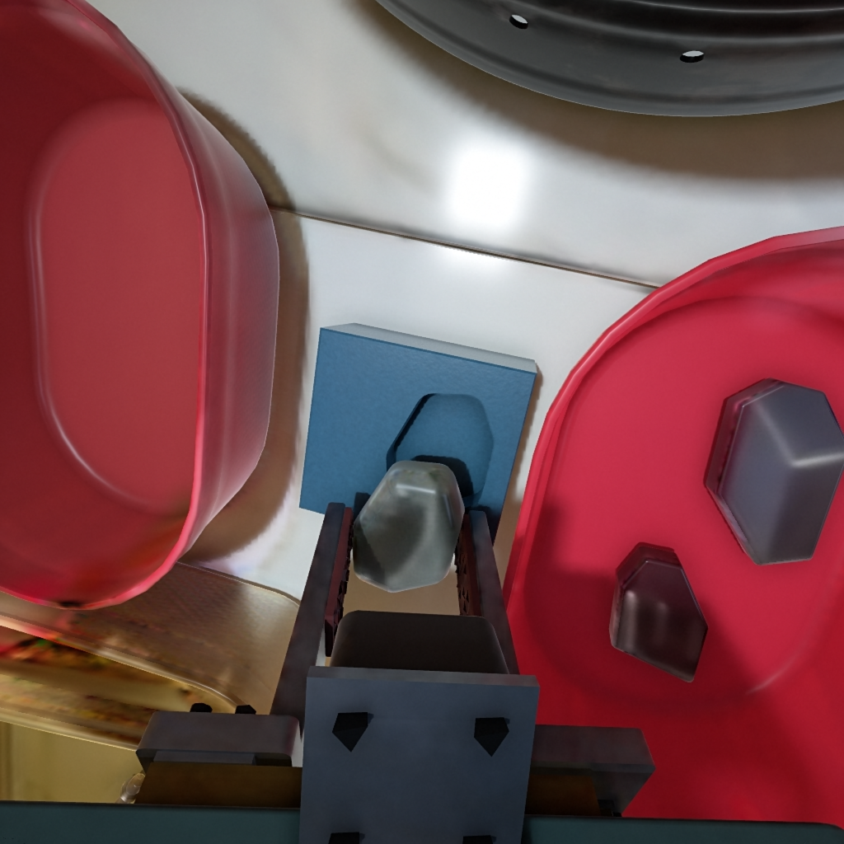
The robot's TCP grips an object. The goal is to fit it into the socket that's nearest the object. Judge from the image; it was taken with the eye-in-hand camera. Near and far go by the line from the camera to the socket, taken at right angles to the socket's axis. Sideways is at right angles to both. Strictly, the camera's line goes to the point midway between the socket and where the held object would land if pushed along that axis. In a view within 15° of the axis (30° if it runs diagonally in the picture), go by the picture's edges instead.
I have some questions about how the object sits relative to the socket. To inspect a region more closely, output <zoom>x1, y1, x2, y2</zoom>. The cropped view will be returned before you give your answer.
<zoom>310, 320, 630, 640</zoom>
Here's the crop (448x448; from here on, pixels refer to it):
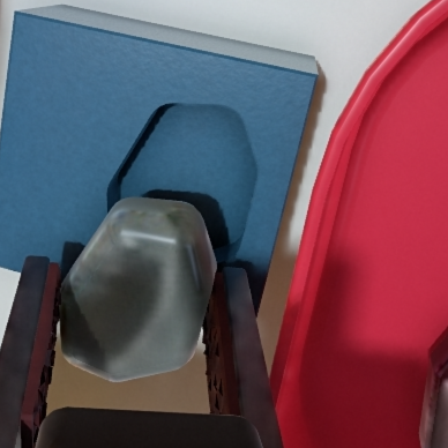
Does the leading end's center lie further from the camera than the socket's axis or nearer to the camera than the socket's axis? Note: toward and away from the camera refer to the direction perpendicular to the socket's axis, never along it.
Further
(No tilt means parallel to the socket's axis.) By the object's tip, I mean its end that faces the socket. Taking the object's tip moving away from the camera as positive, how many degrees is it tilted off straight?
-4°
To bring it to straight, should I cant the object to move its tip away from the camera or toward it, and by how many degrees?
Tip away from the camera, 4°
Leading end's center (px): [143, 269]
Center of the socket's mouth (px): [178, 191]
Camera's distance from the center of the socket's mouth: 16.0 cm
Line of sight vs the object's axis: 33°
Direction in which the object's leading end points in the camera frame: [0.20, -0.33, 0.92]
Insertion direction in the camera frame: [0.20, -0.24, 0.95]
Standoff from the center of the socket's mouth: 4.5 mm
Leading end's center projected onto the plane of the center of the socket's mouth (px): [147, 262]
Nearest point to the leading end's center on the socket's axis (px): [175, 198]
